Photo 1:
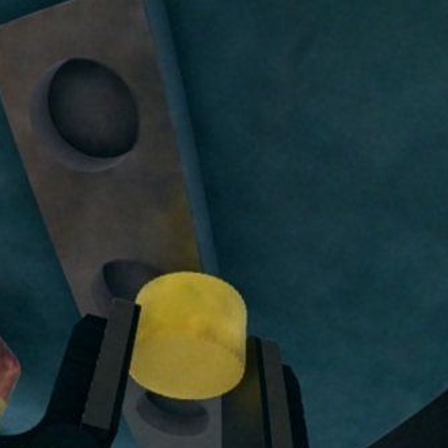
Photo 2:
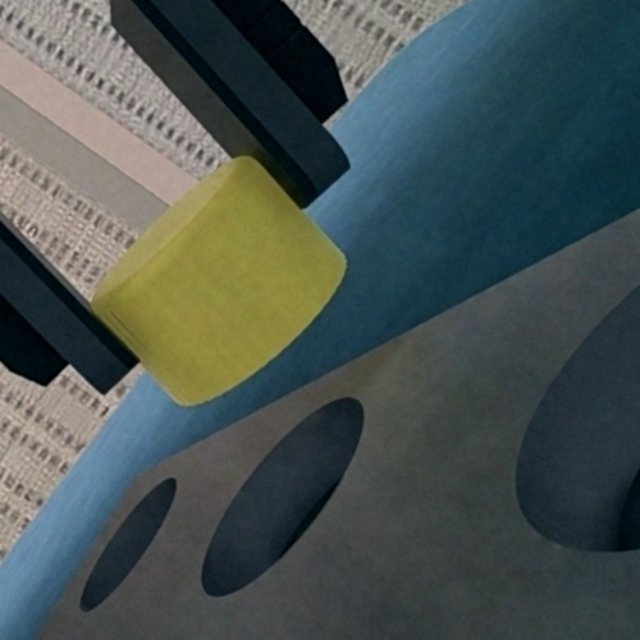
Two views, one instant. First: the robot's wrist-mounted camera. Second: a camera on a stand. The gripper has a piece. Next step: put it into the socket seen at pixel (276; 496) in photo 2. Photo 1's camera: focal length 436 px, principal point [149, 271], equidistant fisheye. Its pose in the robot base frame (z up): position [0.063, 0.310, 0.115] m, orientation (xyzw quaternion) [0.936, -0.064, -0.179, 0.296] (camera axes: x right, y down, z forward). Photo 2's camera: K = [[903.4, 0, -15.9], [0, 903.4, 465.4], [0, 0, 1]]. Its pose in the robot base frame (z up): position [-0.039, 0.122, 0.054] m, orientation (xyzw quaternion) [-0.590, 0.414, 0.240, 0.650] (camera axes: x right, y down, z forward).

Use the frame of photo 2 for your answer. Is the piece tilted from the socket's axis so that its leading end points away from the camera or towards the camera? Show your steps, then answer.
Leading end at [256, 331]
10 mm back along its center line: [209, 280]
If it were straight, that would be at [199, 290]
The difference has a component of 1.0 px towards the camera
At about 1.0 px/mm, that's 1.0 / 1.0 = 1.0 mm
Its tail end leans asin(1.0 / 10) = 6° that way, so its leading end points away from the camera
=> away
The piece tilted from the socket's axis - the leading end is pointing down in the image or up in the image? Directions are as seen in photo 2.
down
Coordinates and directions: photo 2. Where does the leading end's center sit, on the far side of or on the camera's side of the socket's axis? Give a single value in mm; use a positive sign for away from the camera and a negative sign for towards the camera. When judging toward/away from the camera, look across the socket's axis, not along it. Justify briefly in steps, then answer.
Photo 2: leading end at [256, 331], socket at [276, 496]
Photo 1: leading end at [190, 310], socket at [136, 300]
Let g be the gap along the axis, d the offset away from photo 2's camera, and s the offset downward in photo 2
s ≈ -16.4 mm
In photo 2 it looks 16.0 mm out along the axis: 0.95 g + 0.31 d + 0.02 s = 16.0
In photo 1 it looks -4.1 mm out along the axis: 0.7 g - 0.71 d + 0.09 s = -4.1
Solving: g = 12.1 mm, d = 15.6 mm
=> +15.6
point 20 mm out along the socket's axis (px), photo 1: [113, 343]
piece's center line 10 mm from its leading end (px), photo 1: [187, 340]
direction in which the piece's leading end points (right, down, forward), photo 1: [0.15, -0.70, 0.70]
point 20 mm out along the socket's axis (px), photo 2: [151, 408]
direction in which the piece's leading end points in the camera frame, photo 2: [0.71, 0.68, 0.17]
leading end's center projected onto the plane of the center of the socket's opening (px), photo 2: [325, 379]
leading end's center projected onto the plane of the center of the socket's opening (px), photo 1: [200, 283]
